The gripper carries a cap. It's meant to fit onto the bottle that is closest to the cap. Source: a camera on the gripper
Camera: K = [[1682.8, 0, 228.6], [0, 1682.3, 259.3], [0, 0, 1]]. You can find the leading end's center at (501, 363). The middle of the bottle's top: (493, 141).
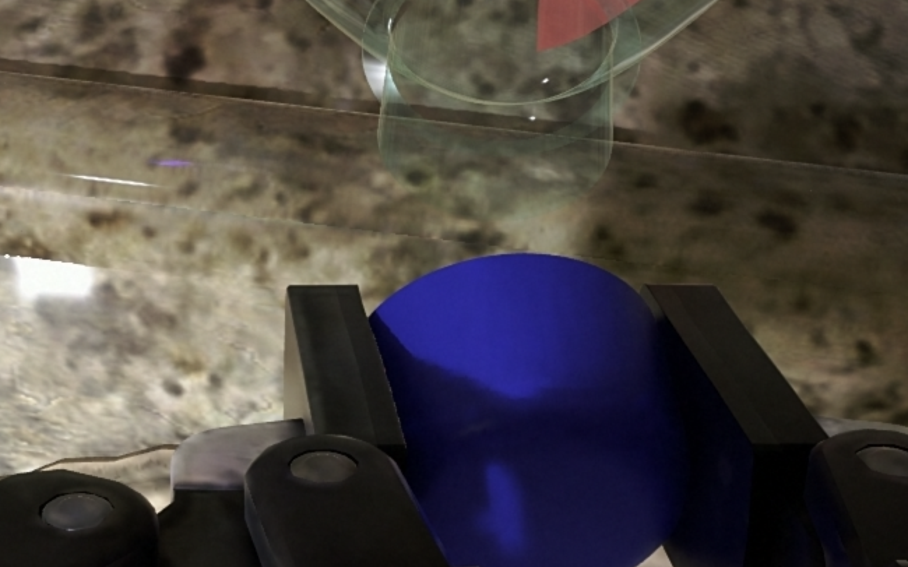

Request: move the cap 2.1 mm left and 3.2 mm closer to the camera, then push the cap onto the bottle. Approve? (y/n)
No. Tilt the cap's rear end 10.4° left and 4.4° farther from the camera, pivoting on its leading end. Then make that move, and push it straight on.
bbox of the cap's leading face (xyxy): [344, 250, 658, 463]
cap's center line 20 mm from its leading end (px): (532, 525)
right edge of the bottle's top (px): (613, 147)
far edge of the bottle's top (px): (489, 221)
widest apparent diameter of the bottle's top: 237 px
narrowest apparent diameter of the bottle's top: 168 px
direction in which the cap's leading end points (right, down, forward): [-0.03, -0.69, 0.72]
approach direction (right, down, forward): [0.15, -0.75, 0.65]

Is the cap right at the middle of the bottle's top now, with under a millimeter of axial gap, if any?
no
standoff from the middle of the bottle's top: 28.2 mm
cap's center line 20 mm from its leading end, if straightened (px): (491, 534)
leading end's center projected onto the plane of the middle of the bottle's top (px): (512, 163)
